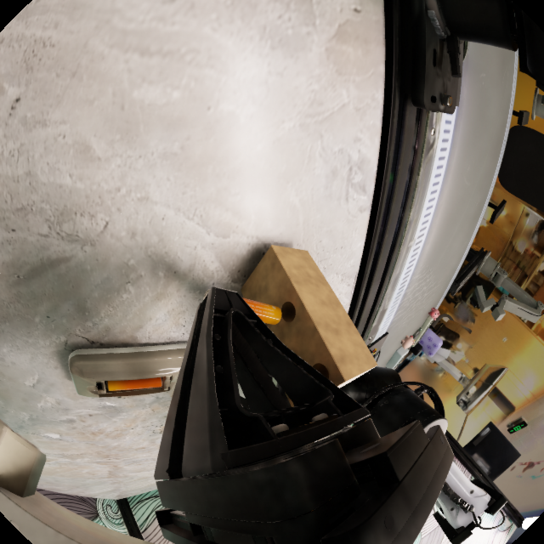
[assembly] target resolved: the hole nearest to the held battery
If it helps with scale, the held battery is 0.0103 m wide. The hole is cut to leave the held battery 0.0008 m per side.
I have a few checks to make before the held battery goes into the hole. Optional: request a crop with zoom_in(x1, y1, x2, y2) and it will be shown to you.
zoom_in(230, 270, 330, 370)
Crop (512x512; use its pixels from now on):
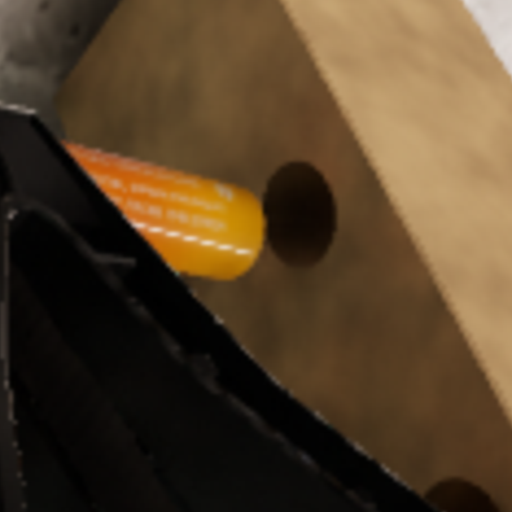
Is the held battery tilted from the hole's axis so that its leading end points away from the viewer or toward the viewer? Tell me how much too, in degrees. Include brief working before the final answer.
Leading end at (236, 234)
10 mm back along its center line: (165, 218)
If it were straight, that would be at (162, 239)
The difference has a component of 2.2 px toward the viewer
At about 5.81 px/mm, that's 2.2 / 5.81 = 0.4 mm
Its back end leans asin(0.4 / 10) = 2° that way, so its leading end points away from the viewer
Answer: 2 degrees away
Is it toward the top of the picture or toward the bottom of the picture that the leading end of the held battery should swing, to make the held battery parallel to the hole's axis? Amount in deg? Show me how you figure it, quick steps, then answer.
Leading end at (236, 234)
10 mm back along its center line: (165, 218)
If it were straight, that would be at (162, 239)
The difference has a component of 20.7 px toward the top of the picture
At about 9.61 px/mm, that's 20.7 / 9.61 = 2.2 mm
Its back end leans asin(2.2 / 10) = 13° that way, so its leading end points toward the bottom of the picture
Answer: 13 degrees up
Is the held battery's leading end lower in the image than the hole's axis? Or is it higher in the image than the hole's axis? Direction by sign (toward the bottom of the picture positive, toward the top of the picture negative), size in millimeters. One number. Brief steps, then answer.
Leading end at (236, 234), hole at (297, 214)
Gap along the axis ≈ 6.0 mm
Pushed straight in, it lands at (276, 231)
Its miss has a component of 14.5 px toward the bottom of the picture
Scale that way ≈ 9.02 px/mm
Offset = 14.5 / 9.02 = 1.6 mm
Answer: 1.6
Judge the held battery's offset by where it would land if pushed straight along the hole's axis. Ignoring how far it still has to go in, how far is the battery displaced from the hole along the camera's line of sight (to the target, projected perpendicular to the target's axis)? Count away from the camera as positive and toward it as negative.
+3.6 mm
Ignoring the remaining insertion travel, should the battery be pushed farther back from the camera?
No.
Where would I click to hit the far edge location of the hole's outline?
(261, 217)
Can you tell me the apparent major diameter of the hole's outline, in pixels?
108
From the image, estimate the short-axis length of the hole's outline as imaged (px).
74
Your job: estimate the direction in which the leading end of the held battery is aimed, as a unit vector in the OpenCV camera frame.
[0.74, 0.27, 0.61]
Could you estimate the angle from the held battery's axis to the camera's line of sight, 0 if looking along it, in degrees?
49
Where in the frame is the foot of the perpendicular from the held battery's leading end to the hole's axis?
(257, 217)
